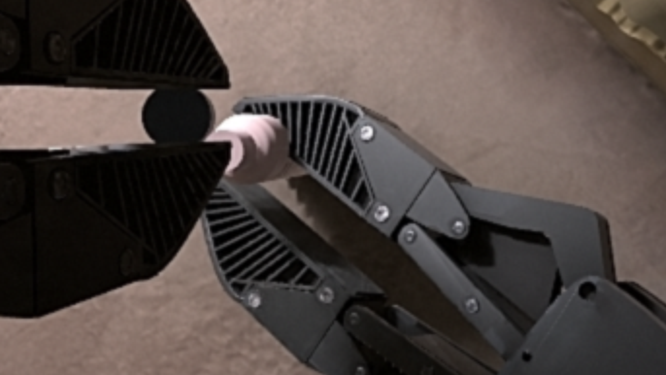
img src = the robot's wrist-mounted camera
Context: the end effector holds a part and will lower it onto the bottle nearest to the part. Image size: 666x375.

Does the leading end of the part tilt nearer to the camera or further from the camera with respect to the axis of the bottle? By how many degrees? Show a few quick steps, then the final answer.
If it were straight, the part would be seen about 24° from end-on
It's seen about 7° from end-on
Its rear end leans 24 - 7 = 17° nearer to the camera, so its leading end points further from the camera
Final answer: 17 deg further
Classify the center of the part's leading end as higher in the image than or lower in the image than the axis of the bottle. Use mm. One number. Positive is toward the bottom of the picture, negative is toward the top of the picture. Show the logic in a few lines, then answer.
Leading end at [183, 116], bottle at [222, 150]
Gap along the axis ≈ 21.1 mm
Pushed straight on, it lands at [217, 118]
Its miss has a component of 32.9 px toward the top of the picture
Scale that way ≈ 3.68 px/mm
Offset = 32.9 / 3.68 = 8.9 mm
Final answer: -8.9
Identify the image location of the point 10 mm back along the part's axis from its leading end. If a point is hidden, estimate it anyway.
[178, 116]
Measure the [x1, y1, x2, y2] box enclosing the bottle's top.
[202, 129, 243, 171]
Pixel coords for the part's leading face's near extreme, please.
[215, 116]
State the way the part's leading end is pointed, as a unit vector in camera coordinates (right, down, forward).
[-0.22, 0.00, 0.98]
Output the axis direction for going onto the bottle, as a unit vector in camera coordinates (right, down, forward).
[0.08, 0.01, 1.00]
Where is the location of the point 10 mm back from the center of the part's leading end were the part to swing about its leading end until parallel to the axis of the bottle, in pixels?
[165, 116]
